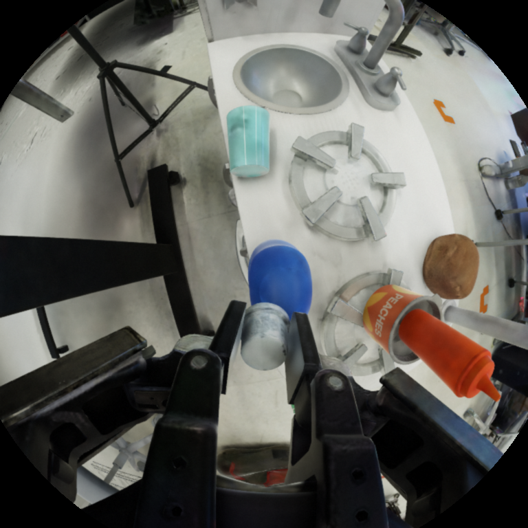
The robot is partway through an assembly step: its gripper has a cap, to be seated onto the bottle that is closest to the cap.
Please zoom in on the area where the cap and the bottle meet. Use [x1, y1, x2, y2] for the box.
[210, 270, 310, 370]
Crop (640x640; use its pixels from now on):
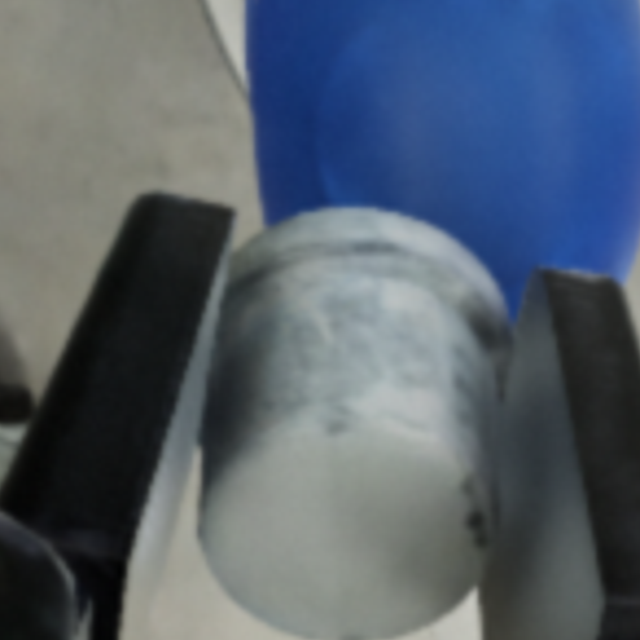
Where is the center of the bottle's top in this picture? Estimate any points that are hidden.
(475, 200)
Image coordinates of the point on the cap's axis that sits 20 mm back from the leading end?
(348, 501)
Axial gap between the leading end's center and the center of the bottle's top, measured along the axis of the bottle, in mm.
Unclear from nearly end-on: about 6 to 19 mm. A look from the side would settle it.
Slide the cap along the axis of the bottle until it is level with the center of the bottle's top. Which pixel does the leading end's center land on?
(350, 313)
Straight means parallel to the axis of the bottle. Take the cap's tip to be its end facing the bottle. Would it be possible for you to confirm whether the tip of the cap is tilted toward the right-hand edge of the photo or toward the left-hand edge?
It is tilted toward the right-hand edge.
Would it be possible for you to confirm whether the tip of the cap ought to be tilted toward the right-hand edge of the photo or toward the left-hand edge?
It ought to be tilted toward the left-hand edge.
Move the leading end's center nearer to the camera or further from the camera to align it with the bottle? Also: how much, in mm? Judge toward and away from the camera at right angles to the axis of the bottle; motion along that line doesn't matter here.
Nearer, 7.4 mm
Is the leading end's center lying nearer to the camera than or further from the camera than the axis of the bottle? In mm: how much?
Further, 7.4 mm
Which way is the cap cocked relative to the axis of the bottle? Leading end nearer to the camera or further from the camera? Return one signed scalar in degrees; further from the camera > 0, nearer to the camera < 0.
-10
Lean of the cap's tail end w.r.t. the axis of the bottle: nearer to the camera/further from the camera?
Further
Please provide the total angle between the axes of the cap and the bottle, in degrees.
11°
